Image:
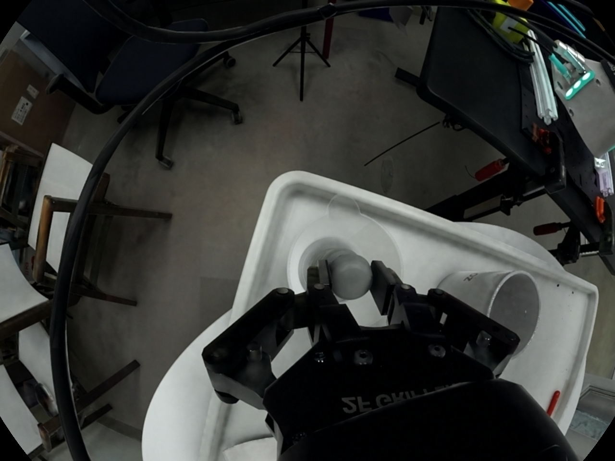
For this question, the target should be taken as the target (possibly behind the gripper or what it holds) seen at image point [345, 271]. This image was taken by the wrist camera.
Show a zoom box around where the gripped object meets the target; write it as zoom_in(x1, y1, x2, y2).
zoom_in(300, 230, 400, 330)
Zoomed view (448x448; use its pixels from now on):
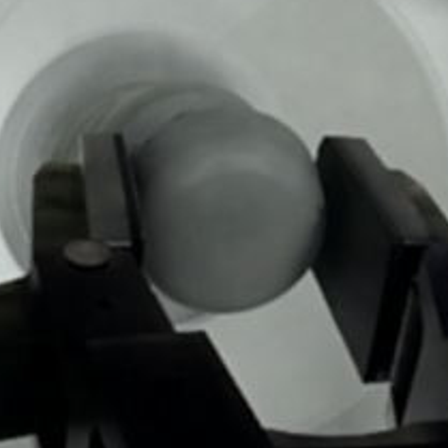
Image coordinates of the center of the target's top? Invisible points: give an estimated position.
(204, 186)
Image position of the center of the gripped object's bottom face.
(220, 201)
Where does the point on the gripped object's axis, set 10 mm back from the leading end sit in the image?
(231, 232)
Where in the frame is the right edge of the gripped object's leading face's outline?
(319, 200)
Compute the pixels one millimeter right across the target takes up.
6.0
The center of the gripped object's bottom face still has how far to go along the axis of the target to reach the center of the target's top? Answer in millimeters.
Hard to tell from nearly end-on: about 7 to 26 mm. A look from the side would settle it.
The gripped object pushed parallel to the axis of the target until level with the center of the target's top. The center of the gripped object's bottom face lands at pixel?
(207, 200)
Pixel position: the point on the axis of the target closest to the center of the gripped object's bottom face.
(217, 187)
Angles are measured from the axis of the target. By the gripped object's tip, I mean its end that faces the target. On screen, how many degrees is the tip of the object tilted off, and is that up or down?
24°, up
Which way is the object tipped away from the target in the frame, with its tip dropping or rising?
rising
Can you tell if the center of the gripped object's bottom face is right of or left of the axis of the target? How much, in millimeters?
0.5 mm right
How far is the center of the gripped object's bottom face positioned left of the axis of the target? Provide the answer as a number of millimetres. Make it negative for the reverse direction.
-0.5
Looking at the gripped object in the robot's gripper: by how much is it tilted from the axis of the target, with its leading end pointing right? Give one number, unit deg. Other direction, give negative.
2
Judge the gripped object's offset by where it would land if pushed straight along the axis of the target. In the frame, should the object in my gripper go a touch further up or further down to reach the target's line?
up
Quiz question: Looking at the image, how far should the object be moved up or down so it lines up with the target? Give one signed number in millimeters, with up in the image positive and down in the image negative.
+2.3 mm
